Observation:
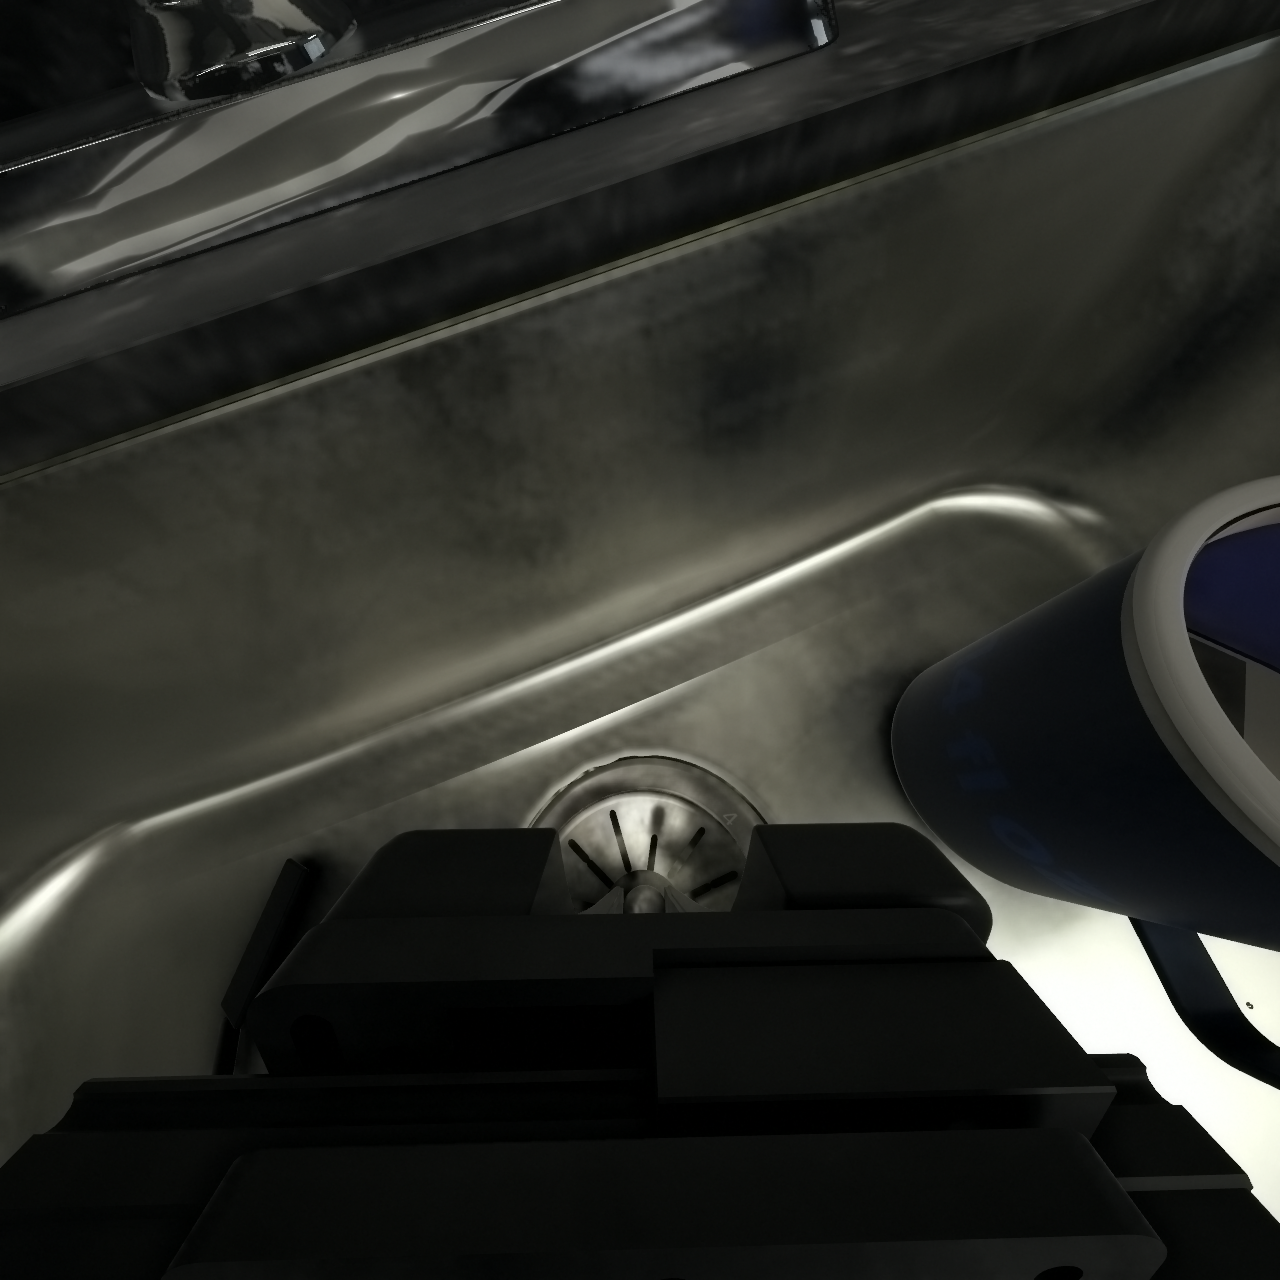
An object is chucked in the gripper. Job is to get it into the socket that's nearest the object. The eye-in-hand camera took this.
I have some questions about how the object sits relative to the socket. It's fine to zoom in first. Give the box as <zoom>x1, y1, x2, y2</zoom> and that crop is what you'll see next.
<zoom>240, 490, 1000, 1250</zoom>
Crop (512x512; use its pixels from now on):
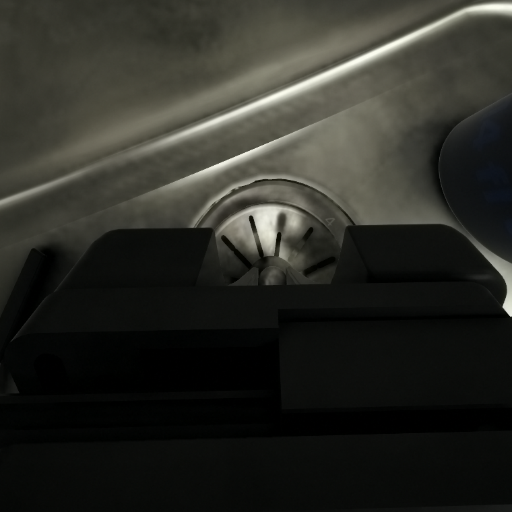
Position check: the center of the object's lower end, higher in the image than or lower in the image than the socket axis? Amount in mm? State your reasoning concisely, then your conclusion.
Leading end at [271, 287], socket at [273, 284]
Gap along the axis ≈ 6.0 mm
Pushed straight in, it lands at [272, 285]
Its miss has a component of 0.5 px toward the bottom of the picture
Scale that way ≈ 2.1 px/mm
Offset = 0.5 / 2.1 = 0.2 mm
Answer: 0.2 mm lower
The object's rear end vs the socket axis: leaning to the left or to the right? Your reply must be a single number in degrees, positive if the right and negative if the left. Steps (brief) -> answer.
Leading end at [271, 287]
10 mm back along its center line: [271, 286]
If it were straight, that would be at [268, 292]
The difference has a component of 2.7 px to the right
At about 1.92 px/mm, that's 2.7 / 1.92 = 1.4 mm
Its rear end leans asin(1.4 / 10) = 8° that way, so its leading end points to the left
Answer: +8
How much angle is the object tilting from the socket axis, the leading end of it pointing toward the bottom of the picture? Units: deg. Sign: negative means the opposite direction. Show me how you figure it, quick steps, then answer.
Leading end at [271, 287]
10 mm back along its center line: [271, 286]
If it were straight, that would be at [268, 292]
The difference has a component of 5.3 px toward the top of the picture
At about 2.33 px/mm, that's 5.3 / 2.33 = 2.3 mm
Its rear end leans asin(2.3 / 10) = 13° that way, so its leading end points toward the bottom of the picture
Answer: +13
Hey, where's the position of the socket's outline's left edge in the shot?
[171, 282]
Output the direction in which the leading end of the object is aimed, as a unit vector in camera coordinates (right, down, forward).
[-0.03, 0.61, 0.79]
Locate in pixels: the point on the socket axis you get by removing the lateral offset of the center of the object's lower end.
[272, 287]
